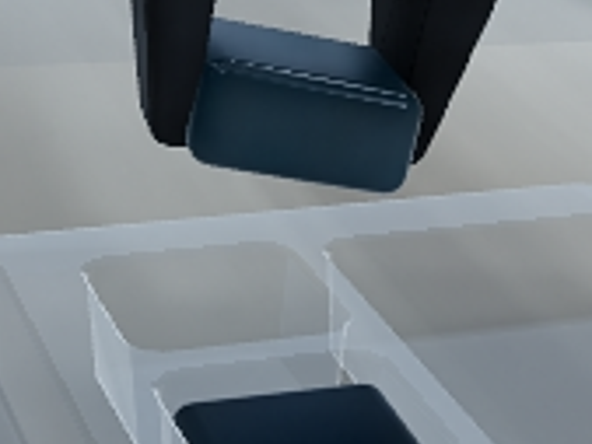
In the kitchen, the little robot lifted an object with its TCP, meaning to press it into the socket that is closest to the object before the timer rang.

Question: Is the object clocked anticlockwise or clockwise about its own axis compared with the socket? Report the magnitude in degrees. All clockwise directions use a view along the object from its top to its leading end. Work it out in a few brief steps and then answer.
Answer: Across its leading end, its midline runs from [173, 136] to [380, 171]
Matched to the socket, that would run from [176, 141] to [376, 166]
So it's rolled about 9° clockwise
Answer: clockwise, 9 degrees
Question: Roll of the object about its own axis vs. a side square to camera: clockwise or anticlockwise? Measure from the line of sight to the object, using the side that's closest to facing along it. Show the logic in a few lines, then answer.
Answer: Across its leading end, its midline runs from [173, 136] to [380, 171]
Square to the camera, that would run from [173, 129] to [383, 177]
So it's rolled about 13° anticlockwise
Answer: anticlockwise
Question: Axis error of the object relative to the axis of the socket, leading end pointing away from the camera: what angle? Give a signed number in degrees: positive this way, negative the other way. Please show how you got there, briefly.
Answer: If it were straight, the object would be seen about 70° from end-on
It's seen about 76° from end-on
Its top leans 76 - 70 = 6° further from the camera, so its leading end points nearer to the camera
Answer: -6
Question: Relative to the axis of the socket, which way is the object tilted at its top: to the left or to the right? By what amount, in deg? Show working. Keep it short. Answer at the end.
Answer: Leading end at [278, 153]
10 mm back along its center line: [301, 50]
If it were straight, that would be at [281, 50]
The difference has a component of 20.3 px to the right
At about 10.89 px/mm, that's 20.3 / 10.89 = 1.9 mm
Its top leans asin(1.9 / 10) = 11° that way, so its leading end points to the left
Answer: right, 11 degrees
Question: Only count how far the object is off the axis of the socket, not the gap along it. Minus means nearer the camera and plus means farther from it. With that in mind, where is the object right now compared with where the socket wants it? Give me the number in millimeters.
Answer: -4.0 mm
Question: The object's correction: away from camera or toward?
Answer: Away from the camera.
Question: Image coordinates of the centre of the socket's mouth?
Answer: [213, 293]
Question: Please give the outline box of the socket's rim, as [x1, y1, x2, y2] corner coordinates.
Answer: [76, 239, 359, 354]
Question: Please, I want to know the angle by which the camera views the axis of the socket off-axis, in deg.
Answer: 66 degrees
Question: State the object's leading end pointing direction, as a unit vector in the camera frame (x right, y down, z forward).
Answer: [-0.23, 0.90, 0.36]
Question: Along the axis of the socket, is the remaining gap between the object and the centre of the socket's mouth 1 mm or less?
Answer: no
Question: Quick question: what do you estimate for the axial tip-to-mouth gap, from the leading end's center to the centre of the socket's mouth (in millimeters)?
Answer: 16.2 mm
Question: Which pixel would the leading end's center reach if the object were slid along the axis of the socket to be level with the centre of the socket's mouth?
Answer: [274, 311]
